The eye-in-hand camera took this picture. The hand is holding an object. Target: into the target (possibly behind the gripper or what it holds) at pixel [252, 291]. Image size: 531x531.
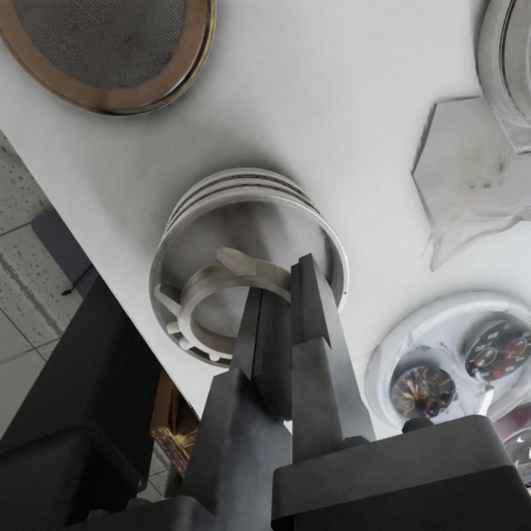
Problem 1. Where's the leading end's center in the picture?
(243, 302)
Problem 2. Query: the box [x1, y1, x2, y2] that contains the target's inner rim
[155, 200, 343, 366]
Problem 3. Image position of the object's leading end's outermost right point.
(304, 296)
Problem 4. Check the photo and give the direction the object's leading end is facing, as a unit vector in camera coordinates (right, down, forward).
[-0.06, -0.67, 0.74]
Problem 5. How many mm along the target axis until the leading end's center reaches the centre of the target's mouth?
7.9 mm
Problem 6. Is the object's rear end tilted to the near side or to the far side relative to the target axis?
Far side
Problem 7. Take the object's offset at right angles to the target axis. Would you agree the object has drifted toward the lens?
Yes
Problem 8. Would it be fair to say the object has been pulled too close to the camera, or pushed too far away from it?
pulled
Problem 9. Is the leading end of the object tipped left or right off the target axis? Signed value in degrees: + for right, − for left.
4
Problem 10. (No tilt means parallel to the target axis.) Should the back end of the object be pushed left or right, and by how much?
Right, 4°
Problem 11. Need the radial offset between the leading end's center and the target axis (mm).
3.7
